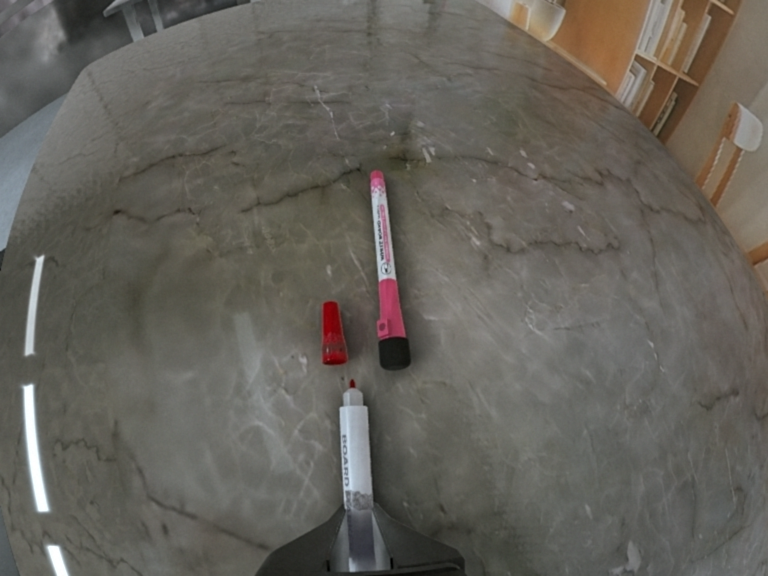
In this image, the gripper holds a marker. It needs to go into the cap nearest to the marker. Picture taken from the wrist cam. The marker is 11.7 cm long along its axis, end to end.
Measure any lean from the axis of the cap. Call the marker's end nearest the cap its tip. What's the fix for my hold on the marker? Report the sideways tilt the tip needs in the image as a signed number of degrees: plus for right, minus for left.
-4°
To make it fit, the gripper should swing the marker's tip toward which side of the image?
Left
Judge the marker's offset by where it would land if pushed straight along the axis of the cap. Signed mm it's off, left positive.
-8.0 mm
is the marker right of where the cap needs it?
yes
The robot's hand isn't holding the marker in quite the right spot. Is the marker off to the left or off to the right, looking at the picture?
It's off to the right.
